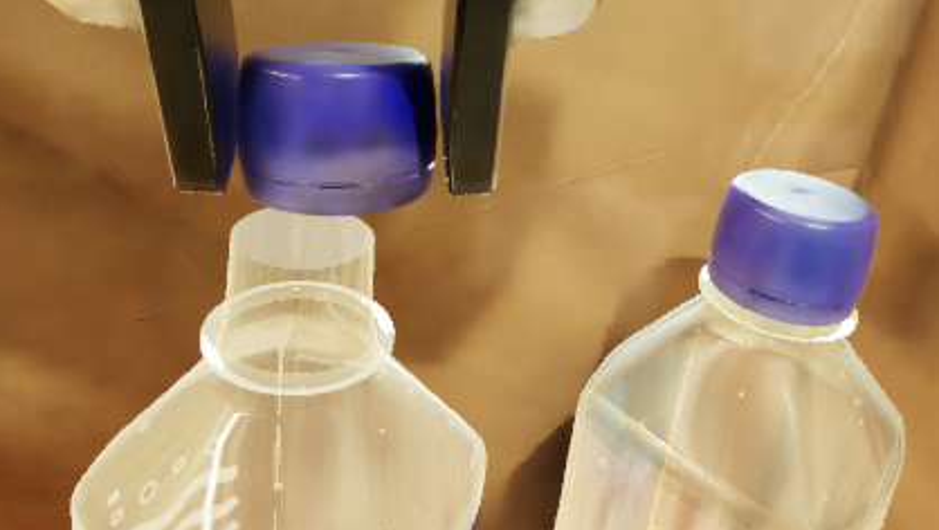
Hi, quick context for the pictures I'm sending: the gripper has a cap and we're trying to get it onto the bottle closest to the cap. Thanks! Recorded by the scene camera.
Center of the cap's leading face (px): [340, 186]
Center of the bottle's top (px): [303, 234]
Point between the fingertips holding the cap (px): [337, 162]
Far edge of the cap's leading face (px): [340, 161]
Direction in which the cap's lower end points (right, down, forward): [-0.04, 0.97, 0.26]
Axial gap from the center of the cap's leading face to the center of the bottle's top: 8.1 mm
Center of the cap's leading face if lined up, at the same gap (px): [305, 188]
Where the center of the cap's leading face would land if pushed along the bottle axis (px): [337, 231]
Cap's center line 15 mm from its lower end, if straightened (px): [345, 98]
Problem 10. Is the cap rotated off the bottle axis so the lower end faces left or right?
Right
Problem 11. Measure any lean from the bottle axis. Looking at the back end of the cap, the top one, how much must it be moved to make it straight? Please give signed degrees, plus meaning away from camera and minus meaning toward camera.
-6.1°
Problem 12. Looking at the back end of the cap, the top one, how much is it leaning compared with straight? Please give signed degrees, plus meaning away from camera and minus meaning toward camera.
+6.1°
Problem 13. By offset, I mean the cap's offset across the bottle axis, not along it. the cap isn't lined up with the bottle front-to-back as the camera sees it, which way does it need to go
forward, toward the camera
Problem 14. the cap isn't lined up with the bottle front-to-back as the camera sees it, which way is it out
back, away from the camera
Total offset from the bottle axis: 5.6 mm
